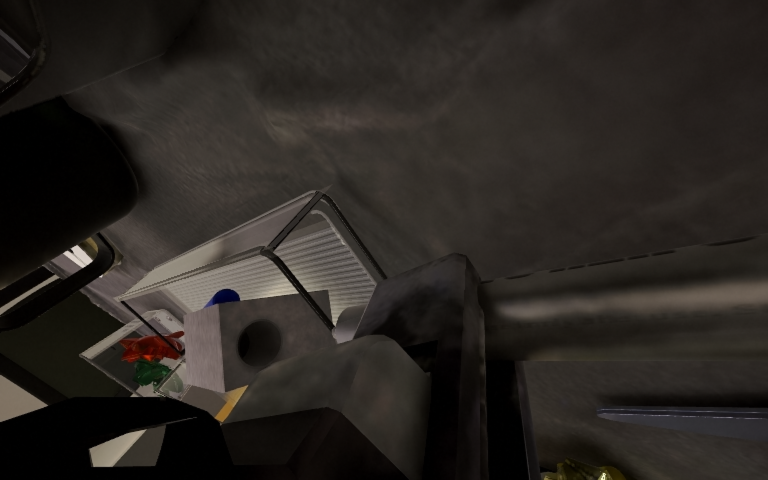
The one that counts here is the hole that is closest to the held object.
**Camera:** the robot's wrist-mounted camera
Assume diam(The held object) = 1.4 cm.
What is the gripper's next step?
Tilt the held object's back end 3° nearer to the camera, pivoting on its leading end. Shift the held object 2 mm toward the bottom of the picture. Then push it straight in.
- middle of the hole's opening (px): [260, 343]
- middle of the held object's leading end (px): [334, 332]
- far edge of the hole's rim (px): [281, 341]
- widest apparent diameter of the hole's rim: 48 px
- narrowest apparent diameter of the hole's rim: 41 px
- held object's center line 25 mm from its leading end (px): [405, 326]
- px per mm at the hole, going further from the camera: 2.6
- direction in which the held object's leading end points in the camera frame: [-0.73, 0.25, 0.63]
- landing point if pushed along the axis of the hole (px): [258, 339]
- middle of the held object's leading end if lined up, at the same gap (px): [336, 338]
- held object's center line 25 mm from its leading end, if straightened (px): [401, 327]
